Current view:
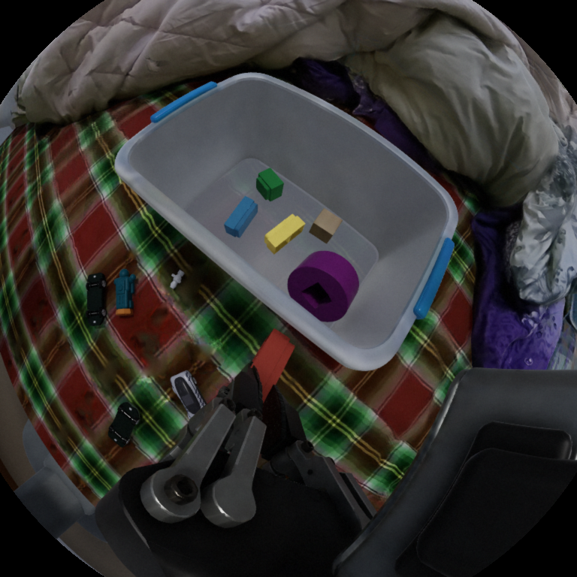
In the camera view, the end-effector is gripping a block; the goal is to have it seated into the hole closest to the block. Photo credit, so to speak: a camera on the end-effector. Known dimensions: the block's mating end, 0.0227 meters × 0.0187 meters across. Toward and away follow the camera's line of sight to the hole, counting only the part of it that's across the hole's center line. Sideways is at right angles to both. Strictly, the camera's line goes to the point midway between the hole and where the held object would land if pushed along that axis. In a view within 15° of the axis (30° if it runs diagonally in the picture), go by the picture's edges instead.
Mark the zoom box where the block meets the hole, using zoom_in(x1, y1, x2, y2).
zoom_in(230, 250, 410, 430)
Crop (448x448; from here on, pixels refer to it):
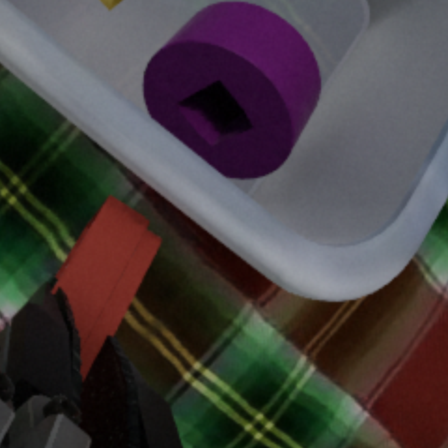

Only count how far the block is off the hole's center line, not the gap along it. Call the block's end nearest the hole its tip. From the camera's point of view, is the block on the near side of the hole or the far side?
The near side.

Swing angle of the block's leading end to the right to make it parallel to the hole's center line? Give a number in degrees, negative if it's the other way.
8

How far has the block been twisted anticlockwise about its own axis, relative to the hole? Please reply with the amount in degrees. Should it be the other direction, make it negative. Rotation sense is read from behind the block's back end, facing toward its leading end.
17

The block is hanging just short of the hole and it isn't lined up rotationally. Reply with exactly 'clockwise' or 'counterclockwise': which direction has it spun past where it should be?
counterclockwise
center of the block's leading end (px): (124, 228)
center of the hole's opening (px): (214, 115)
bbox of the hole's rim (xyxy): [174, 79, 256, 146]
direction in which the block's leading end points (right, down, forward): [0.40, -0.63, 0.66]
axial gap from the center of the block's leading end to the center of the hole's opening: 0.0601 m
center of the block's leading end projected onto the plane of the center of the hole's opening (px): (218, 108)
